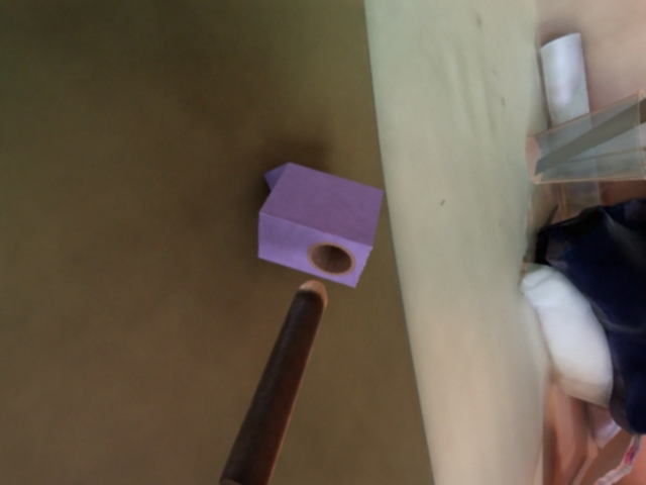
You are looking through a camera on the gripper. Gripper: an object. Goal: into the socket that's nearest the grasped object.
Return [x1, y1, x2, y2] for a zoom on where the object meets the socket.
[210, 180, 440, 410]
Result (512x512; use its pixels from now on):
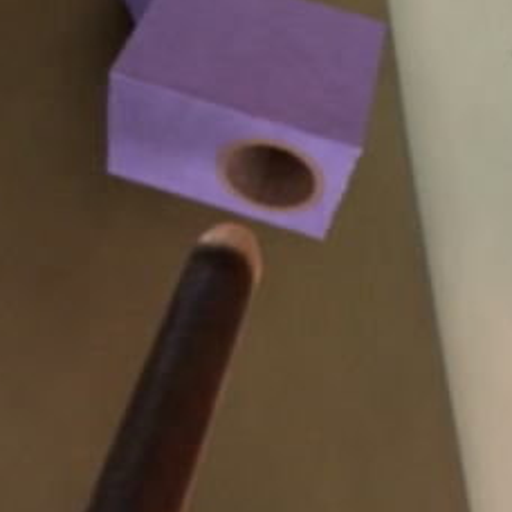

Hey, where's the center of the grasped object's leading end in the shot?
[233, 237]

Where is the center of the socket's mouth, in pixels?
[269, 177]

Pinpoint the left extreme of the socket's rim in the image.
[224, 162]

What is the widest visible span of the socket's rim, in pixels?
94 px

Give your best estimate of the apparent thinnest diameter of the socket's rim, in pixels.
59 px

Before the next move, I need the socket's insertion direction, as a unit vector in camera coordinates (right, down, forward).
[0.25, -0.70, 0.67]

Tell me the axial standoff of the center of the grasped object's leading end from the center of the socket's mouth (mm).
19 mm

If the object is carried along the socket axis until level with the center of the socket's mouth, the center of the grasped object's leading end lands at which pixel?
[261, 154]

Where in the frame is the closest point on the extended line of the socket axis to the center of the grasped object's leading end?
[243, 260]

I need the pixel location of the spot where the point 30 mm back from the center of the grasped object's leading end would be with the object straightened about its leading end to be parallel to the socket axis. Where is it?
[174, 415]

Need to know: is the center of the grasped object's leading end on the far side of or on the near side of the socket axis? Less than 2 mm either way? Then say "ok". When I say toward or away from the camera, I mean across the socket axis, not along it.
Near side

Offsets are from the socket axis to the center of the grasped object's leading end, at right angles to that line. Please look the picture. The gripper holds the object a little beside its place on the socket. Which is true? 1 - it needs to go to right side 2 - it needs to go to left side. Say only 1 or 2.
1

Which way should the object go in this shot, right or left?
It should go right.

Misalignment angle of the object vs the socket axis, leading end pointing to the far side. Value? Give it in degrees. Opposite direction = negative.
0
